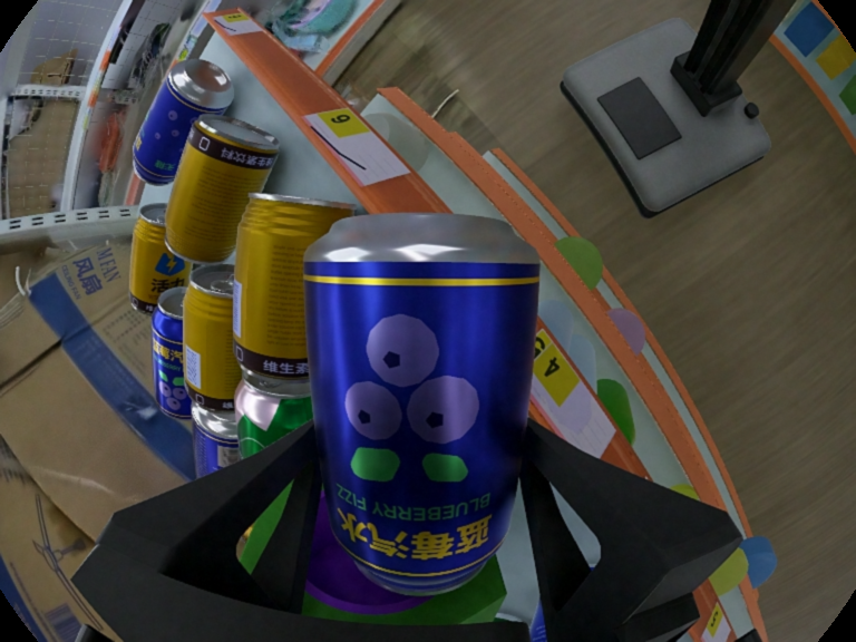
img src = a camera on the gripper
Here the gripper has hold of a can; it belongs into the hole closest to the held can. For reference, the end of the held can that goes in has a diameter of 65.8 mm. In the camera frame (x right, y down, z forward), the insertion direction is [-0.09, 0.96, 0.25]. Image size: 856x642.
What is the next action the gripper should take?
Tilt the can's tail end 4.3° right and 3.9° to the near side, pivoting on its leading end. Shift the can 20 mm left and 6 mm to the far side. Then slide it straight in.
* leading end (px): (420,542)
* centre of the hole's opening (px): (371,538)
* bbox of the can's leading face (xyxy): [351, 500, 489, 596]
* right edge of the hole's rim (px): (451,542)
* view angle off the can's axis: 42.7°
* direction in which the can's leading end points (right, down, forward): [-0.01, 0.98, 0.19]
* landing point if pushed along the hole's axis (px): (419,552)
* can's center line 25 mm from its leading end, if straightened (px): (425,499)
